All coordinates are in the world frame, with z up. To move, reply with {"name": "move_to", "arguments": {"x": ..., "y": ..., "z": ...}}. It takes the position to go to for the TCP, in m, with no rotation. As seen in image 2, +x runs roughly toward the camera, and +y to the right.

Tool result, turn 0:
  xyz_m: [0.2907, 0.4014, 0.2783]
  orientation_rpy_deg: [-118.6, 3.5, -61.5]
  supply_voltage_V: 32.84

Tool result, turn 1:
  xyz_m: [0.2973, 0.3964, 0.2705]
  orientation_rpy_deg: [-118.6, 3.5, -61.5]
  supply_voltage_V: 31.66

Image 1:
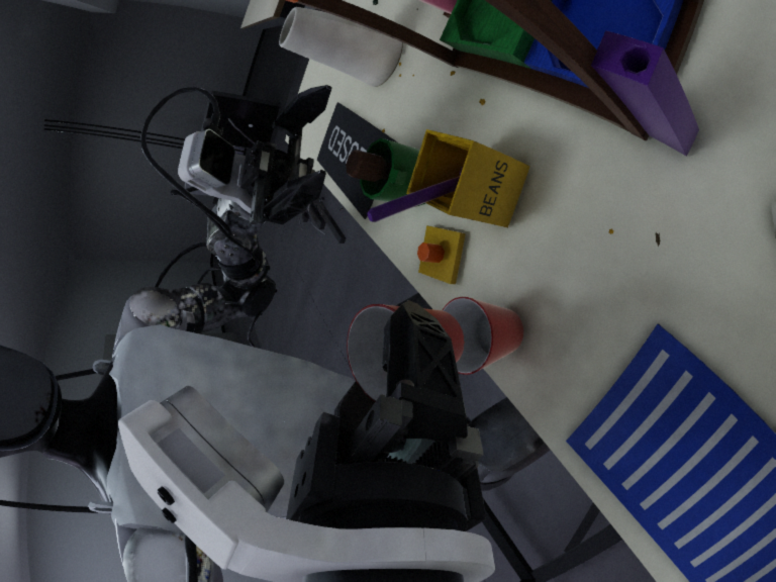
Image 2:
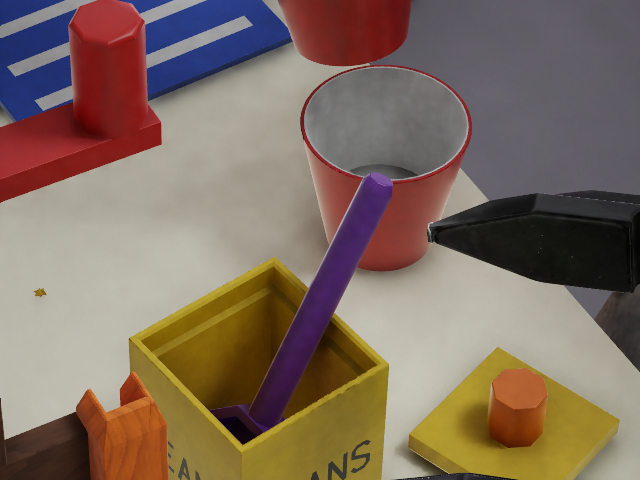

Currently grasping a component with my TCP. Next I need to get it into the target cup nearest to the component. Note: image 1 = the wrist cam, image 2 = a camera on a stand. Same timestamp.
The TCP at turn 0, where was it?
[0.2907, 0.4014, 0.2783]
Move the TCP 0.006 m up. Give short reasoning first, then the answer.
Now at [0.2973, 0.3964, 0.2705]
Move by [0.0000, 0.0000, 0.0060]
x: 0.2973 + 0.0000 = 0.2973
y: 0.3964 + 0.0000 = 0.3964
z: 0.2705 + 0.0060 = 0.2765
Final answer: {"name": "move_to", "arguments": {"x": 0.2973, "y": 0.3964, "z": 0.2765}}
